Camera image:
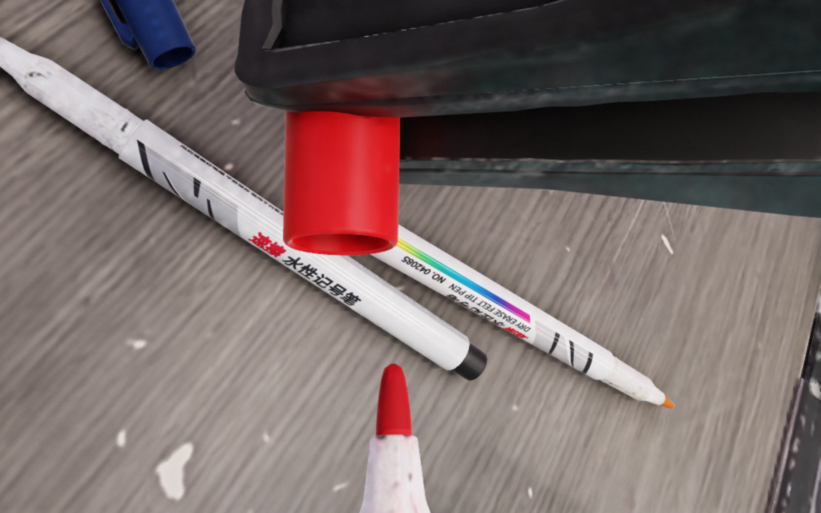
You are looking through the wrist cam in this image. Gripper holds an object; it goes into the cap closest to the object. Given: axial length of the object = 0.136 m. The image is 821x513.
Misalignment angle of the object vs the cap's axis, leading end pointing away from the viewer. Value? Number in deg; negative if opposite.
13
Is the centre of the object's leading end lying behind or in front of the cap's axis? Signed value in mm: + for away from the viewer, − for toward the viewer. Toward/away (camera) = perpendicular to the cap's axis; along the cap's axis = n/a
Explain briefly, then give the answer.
Leading end at [393, 364], cap at [340, 245]
Gap along the axis ≈ 11.0 mm
Pushed straight in, it lands at [393, 255]
Its miss has a component of 10.2 px away from the viewer
Scale that way ≈ 2.0 px/mm
Offset = 10.2 / 2.0 = 5.1 mm
Answer: 5.1
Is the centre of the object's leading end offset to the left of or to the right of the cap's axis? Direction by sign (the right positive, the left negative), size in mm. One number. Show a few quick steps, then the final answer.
Leading end at [393, 364], cap at [340, 245]
Gap along the axis ≈ 11.0 mm
Pushed straight in, it lands at [393, 255]
Its miss has a component of 52.2 px to the right
Scale that way ≈ 10.13 px/mm
Offset = 52.2 / 10.13 = 5.2 mm
Answer: 5.2
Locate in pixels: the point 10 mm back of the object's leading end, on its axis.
[394, 470]
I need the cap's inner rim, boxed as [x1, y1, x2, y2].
[292, 234, 388, 254]
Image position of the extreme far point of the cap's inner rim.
[342, 254]
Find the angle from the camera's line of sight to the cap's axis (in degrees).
78
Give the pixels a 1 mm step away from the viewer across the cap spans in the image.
2.2
